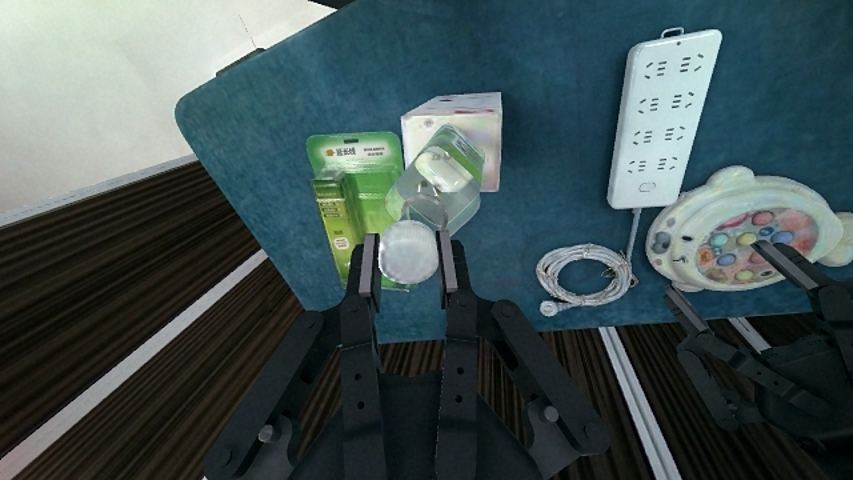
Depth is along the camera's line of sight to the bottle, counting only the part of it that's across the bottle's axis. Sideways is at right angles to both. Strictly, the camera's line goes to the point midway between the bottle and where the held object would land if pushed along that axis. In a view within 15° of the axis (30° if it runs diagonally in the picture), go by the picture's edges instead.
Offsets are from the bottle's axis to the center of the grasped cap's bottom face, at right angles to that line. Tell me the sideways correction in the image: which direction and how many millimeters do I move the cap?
Right, 2 mm
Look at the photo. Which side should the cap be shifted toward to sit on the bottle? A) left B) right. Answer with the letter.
B
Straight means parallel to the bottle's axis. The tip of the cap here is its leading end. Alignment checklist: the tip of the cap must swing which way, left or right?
right
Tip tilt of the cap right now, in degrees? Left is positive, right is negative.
+16°
